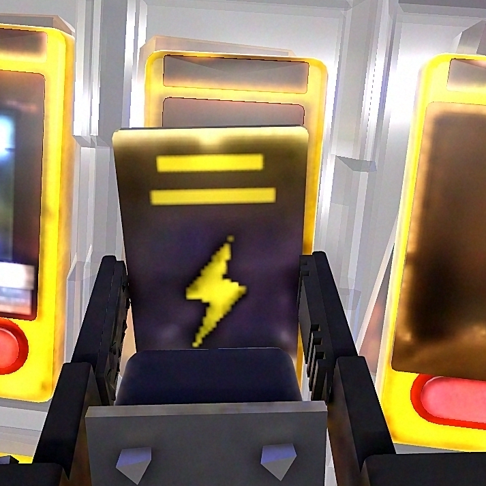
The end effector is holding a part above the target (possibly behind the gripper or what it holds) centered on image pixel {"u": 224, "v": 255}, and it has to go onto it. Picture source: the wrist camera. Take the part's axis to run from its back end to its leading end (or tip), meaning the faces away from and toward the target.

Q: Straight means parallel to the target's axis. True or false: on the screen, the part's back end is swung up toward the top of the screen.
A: False
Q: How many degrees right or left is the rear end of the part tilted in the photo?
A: 6° right.
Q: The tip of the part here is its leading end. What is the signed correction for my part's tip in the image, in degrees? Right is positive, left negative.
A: 6°
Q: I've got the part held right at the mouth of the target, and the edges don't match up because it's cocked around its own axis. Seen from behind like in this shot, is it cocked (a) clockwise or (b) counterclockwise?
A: b
